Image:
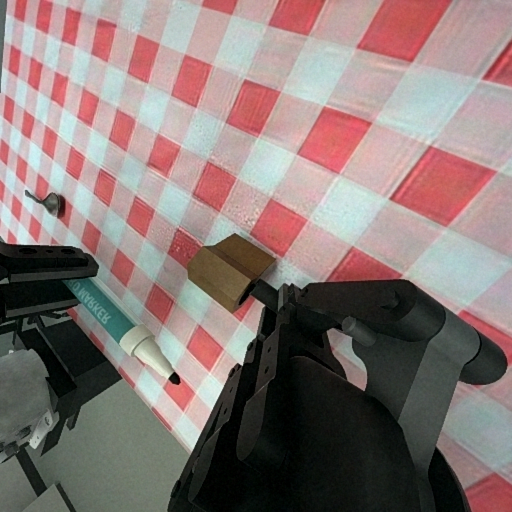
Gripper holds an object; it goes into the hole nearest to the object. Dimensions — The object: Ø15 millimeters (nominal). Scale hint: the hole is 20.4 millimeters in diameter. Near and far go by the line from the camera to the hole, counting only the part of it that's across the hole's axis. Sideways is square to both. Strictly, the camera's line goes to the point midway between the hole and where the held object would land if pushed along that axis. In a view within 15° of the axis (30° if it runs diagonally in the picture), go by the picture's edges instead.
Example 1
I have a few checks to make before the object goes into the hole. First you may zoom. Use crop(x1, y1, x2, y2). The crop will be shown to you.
crop(200, 240, 300, 340)
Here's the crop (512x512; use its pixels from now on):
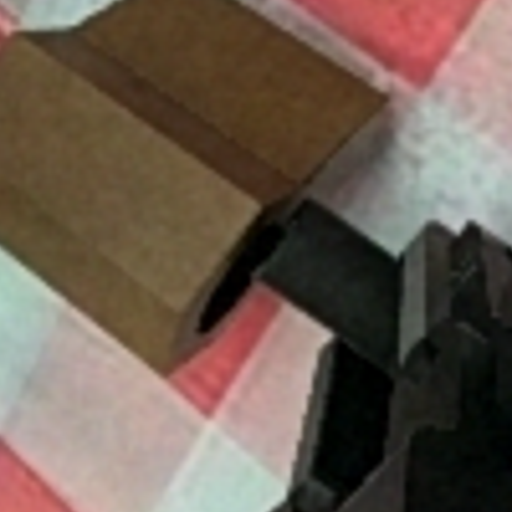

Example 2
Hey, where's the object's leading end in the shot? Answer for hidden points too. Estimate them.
(281, 235)

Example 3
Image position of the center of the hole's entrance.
(239, 278)

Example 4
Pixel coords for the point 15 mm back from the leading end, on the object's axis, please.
(364, 294)

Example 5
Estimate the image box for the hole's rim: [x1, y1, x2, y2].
[196, 222, 280, 335]

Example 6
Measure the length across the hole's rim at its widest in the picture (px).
137 px

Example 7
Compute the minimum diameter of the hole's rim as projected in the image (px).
28 px

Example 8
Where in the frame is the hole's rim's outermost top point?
(278, 223)

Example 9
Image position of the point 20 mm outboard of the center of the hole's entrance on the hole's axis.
(347, 358)

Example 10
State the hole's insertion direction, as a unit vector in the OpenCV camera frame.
[-0.80, -0.53, 0.28]

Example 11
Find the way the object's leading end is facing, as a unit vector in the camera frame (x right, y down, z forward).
[-0.82, -0.58, 0.01]

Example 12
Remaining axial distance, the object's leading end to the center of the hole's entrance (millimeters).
2.5 mm

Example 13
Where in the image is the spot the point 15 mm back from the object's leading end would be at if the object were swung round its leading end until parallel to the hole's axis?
(365, 295)

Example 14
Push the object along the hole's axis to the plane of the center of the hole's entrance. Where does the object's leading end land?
(268, 226)

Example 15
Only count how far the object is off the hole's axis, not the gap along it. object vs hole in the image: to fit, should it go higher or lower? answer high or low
low

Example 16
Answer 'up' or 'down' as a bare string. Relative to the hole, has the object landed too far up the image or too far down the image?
up

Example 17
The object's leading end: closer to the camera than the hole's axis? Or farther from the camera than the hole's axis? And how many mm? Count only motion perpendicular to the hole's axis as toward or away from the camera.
Can't tell exactly from this view: probably between 12.0 mm closer and 4.0 mm farther. I'd look again from closer, or from another side.

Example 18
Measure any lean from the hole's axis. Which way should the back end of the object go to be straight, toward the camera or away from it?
Toward the camera, by 16.2°.
